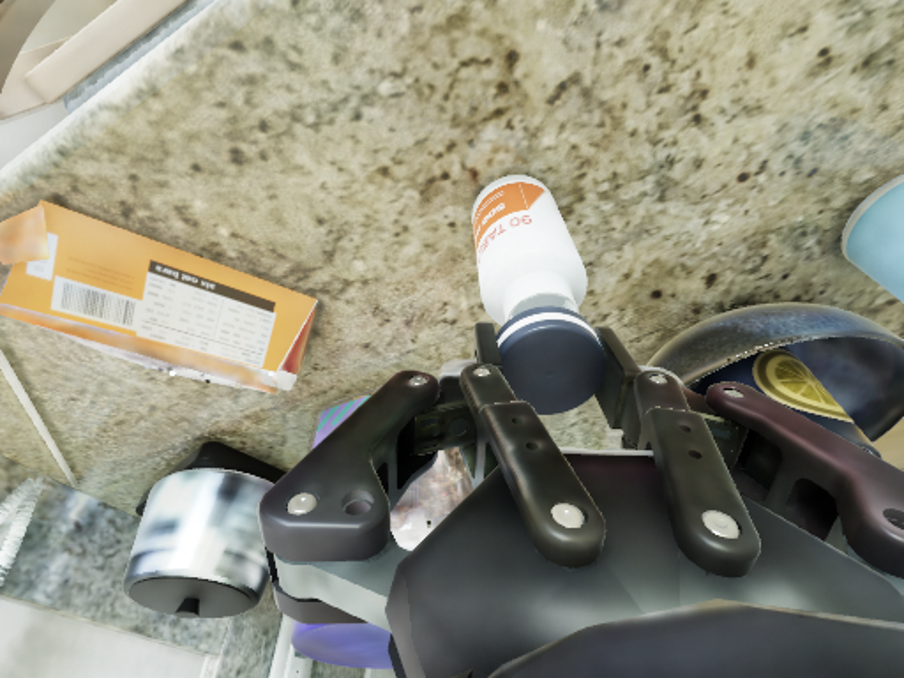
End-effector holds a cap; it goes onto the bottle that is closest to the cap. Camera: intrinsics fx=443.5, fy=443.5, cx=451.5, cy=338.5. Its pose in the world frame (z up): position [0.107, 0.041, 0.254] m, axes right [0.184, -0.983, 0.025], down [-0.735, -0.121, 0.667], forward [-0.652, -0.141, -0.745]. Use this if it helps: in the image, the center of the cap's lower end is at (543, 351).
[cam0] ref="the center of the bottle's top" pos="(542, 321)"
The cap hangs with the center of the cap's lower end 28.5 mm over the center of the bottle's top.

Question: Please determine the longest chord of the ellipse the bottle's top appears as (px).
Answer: 72 px
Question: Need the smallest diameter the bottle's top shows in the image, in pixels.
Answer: 53 px
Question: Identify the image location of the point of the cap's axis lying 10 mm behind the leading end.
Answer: (547, 367)
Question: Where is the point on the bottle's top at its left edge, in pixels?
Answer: (507, 330)
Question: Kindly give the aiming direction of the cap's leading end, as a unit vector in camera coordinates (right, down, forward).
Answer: [0.03, -0.54, 0.84]
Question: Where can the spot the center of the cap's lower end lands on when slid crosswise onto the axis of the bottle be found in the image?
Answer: (555, 367)
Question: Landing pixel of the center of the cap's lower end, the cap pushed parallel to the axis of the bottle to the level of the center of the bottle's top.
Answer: (531, 305)
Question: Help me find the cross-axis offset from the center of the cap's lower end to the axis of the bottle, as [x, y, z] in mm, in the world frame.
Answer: [-7.6, -7.3, 0.0]
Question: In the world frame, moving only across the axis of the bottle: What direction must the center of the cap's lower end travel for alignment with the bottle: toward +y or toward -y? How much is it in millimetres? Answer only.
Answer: -y, 7.3 mm
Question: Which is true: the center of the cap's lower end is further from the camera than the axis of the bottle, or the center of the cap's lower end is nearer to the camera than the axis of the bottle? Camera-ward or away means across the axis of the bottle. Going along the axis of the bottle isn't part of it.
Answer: nearer
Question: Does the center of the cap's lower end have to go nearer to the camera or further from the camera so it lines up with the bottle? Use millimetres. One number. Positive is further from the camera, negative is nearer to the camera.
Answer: 10.3
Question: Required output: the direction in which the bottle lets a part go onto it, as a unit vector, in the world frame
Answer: [0.00, 0.00, -1.00]
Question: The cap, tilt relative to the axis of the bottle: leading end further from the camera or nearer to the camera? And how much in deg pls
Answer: further, 10°
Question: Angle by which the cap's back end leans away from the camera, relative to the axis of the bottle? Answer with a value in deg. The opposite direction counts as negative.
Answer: -10
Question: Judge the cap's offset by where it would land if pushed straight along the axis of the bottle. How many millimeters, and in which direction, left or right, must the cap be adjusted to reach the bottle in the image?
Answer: 2.7 mm, right
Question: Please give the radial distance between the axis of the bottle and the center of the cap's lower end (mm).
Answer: 10.6 mm
